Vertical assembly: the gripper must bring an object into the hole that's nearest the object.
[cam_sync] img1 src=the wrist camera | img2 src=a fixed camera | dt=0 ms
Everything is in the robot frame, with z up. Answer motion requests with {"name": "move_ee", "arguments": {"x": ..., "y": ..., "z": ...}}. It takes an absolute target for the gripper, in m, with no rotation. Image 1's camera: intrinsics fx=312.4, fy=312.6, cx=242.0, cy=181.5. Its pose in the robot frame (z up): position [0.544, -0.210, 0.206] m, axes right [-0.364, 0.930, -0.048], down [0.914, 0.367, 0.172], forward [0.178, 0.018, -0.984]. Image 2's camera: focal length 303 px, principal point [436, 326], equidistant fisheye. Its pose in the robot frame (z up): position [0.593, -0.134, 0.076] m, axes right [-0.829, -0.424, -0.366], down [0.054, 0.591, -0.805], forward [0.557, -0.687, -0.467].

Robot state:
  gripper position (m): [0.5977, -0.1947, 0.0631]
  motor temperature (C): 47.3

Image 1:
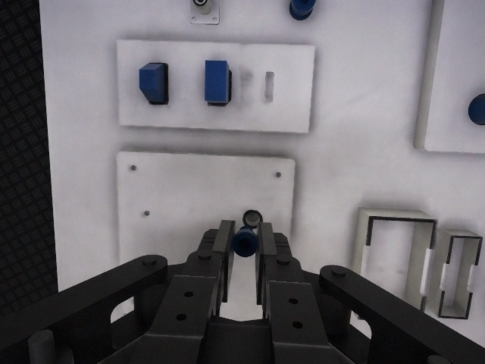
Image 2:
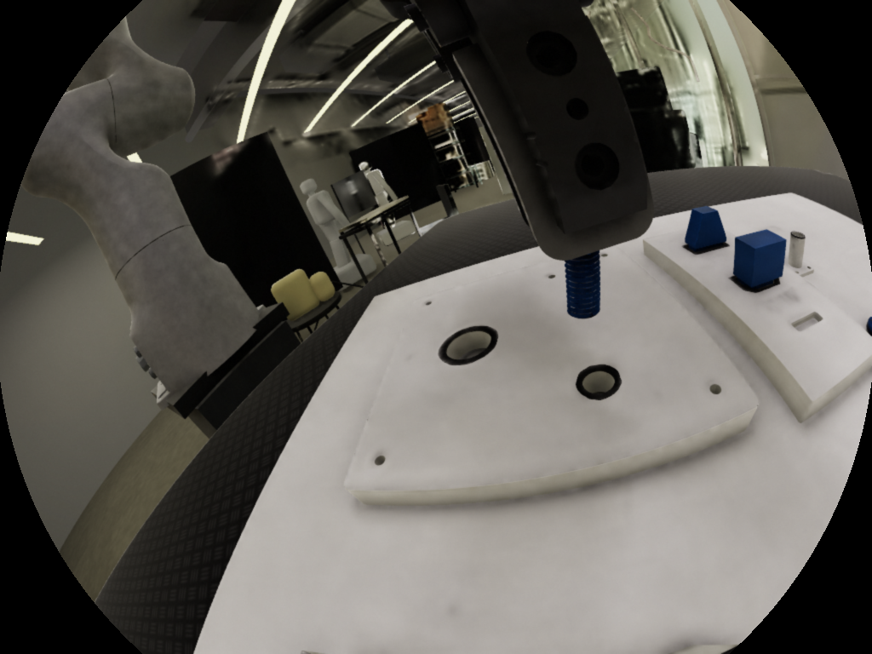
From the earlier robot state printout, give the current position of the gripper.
[0.5977, -0.1947, 0.0631]
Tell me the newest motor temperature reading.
47.3 C
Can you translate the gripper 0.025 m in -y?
{"name": "move_ee", "arguments": {"x": 0.5977, "y": -0.2197, "z": 0.0631}}
